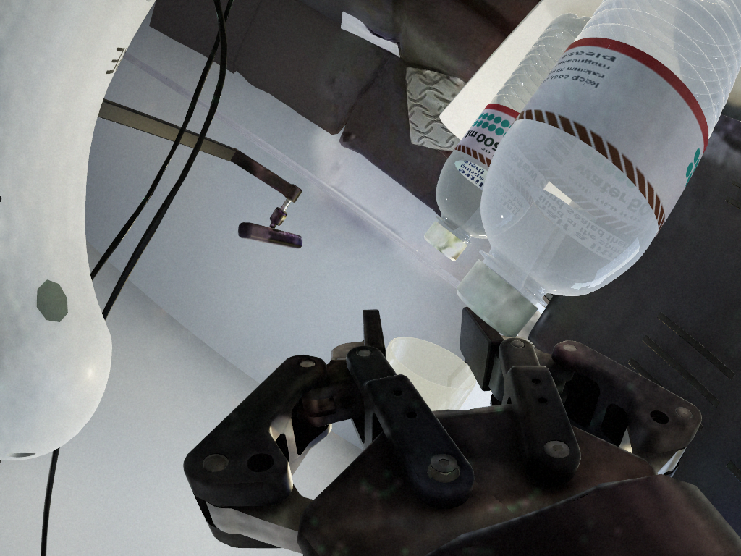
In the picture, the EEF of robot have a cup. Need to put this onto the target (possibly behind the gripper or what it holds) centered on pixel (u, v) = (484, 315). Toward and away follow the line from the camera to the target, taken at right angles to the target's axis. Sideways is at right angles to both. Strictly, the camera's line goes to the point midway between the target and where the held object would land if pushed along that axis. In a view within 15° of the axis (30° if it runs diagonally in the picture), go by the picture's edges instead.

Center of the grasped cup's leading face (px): (433, 361)
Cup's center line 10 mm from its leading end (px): (423, 380)
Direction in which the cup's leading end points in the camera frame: [0.35, -0.90, -0.26]
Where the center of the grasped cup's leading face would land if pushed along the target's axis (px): (480, 305)
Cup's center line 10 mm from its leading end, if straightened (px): (418, 378)
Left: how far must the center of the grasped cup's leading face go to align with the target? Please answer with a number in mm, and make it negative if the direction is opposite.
-3
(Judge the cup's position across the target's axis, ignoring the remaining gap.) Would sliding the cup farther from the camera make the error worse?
Yes
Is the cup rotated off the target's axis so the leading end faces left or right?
Left
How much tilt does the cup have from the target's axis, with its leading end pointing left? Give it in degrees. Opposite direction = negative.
+14
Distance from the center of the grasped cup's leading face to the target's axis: 16 mm
